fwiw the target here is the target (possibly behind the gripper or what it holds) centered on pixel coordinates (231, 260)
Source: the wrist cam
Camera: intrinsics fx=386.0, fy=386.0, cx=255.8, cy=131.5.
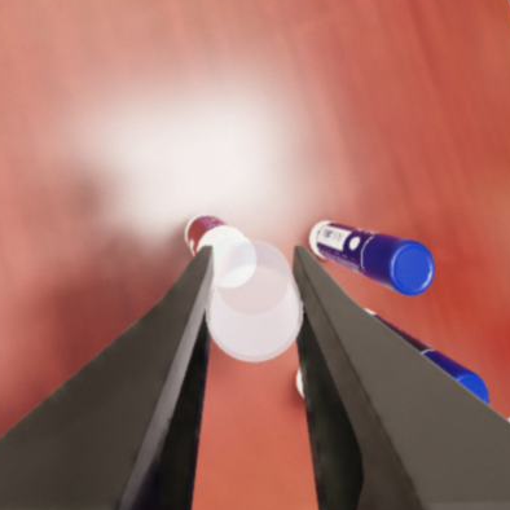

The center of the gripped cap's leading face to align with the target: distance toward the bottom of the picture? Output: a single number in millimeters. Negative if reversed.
+2
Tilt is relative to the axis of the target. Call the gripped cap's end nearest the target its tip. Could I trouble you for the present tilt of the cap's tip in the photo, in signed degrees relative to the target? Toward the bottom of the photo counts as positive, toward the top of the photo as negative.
-5.8°
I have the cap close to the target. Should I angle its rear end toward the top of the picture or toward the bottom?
Top
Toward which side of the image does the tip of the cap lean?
Right
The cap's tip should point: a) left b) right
a
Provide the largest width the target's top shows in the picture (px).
55
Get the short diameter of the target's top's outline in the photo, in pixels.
51
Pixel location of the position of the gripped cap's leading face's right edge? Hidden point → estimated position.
[291, 279]
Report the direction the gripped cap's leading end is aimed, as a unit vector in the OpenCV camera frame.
[-0.03, 0.02, 1.00]
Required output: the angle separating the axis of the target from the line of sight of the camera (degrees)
15.8
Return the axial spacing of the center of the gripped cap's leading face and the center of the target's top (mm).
41
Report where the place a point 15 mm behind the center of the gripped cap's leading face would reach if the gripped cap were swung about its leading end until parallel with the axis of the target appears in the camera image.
[265, 292]
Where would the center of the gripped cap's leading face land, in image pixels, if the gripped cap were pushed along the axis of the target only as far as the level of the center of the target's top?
[228, 255]
